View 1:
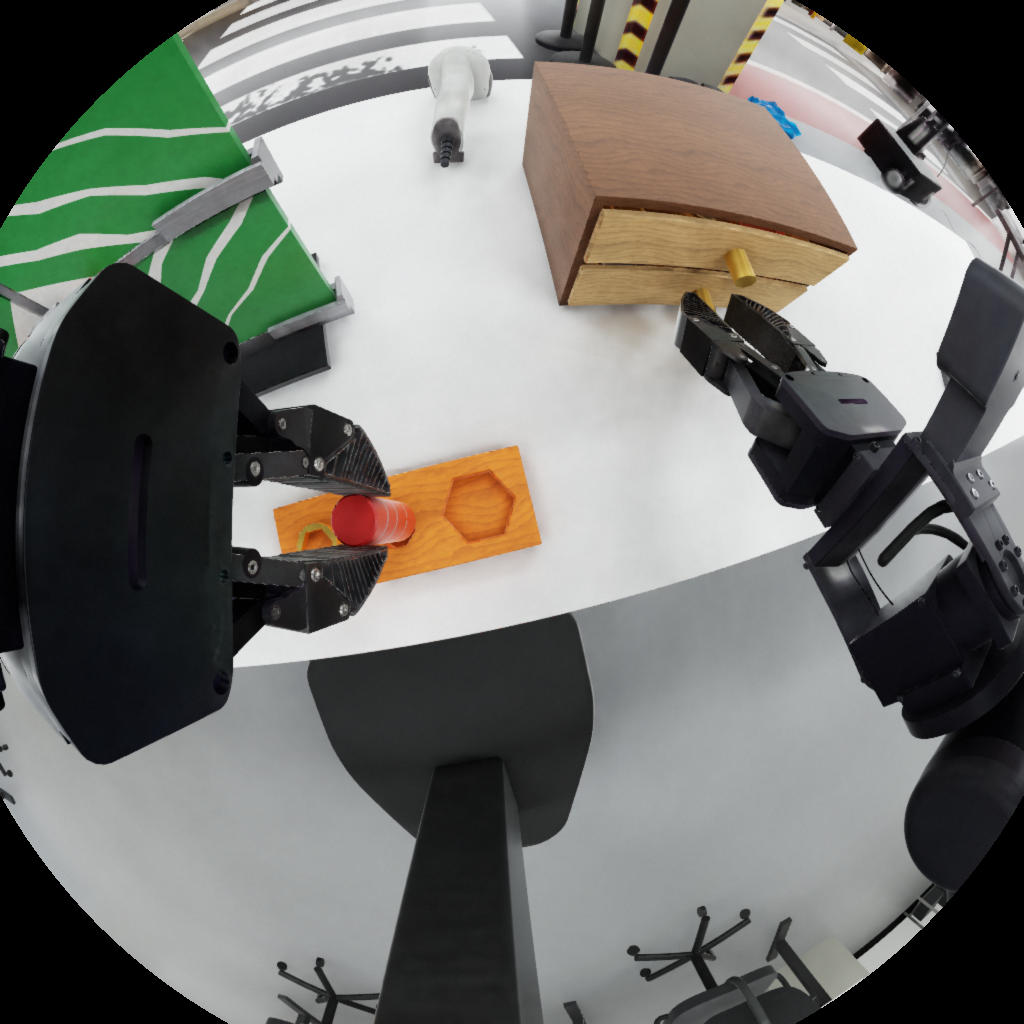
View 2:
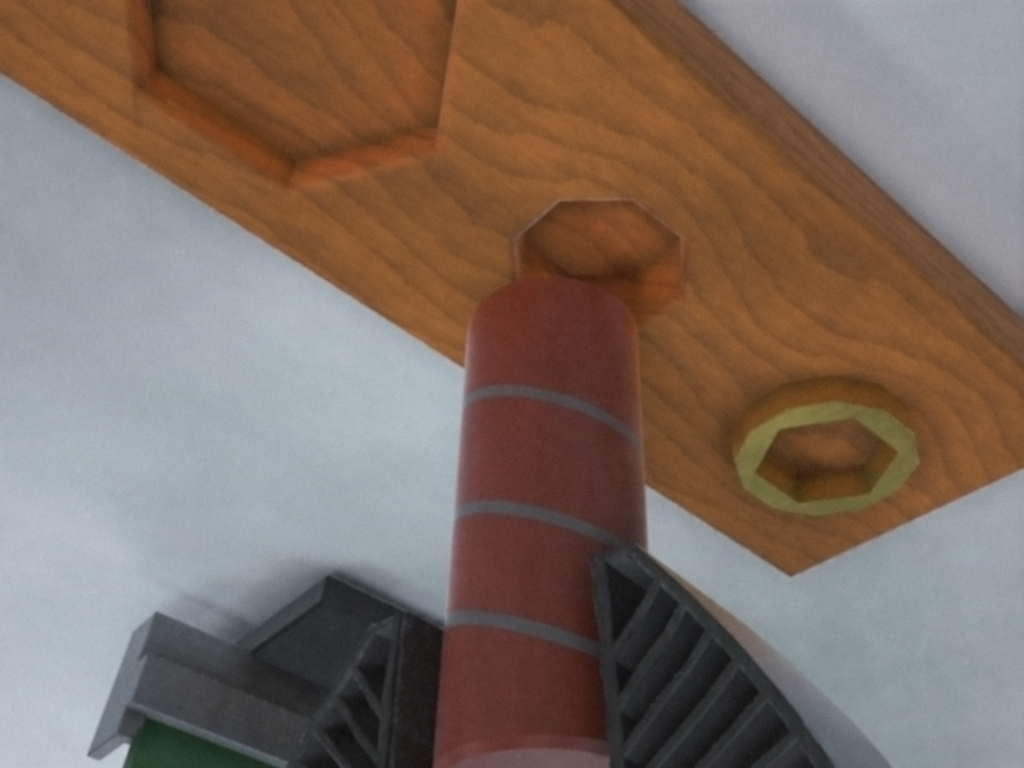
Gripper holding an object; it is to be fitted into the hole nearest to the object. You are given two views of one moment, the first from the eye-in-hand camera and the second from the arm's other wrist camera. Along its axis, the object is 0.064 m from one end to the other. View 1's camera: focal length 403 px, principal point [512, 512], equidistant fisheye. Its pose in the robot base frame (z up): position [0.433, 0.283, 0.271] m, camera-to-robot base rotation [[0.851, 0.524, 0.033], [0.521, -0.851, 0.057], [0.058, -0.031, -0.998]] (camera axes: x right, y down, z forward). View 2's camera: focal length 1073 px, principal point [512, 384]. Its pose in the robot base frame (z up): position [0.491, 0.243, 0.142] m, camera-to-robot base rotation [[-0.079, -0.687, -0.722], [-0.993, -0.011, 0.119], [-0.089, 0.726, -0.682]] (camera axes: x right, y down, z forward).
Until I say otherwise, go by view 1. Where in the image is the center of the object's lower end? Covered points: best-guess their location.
[397, 521]
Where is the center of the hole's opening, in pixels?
[394, 527]
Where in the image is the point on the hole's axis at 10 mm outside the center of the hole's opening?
[390, 527]
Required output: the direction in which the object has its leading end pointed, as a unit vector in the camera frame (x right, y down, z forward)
[0.04, 0.03, 1.00]
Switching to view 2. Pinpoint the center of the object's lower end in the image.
[552, 331]
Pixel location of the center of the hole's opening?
[598, 271]
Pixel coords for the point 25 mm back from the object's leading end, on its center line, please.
[550, 477]
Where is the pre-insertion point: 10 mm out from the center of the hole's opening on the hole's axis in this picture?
[596, 315]
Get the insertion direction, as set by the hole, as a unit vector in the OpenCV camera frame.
[0.09, -0.73, 0.68]
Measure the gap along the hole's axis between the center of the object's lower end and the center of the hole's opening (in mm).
16.5
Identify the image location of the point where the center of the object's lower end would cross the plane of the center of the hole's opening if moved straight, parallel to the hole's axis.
[558, 256]
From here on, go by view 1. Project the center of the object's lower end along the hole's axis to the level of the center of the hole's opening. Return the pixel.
[402, 521]
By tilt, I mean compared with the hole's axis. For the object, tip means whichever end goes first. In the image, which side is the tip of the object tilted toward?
Right
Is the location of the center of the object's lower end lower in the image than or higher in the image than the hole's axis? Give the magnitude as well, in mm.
3.5 mm higher
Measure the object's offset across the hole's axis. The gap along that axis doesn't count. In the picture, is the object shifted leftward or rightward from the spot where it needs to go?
It's shifted rightward.
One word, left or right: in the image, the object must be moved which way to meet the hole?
left
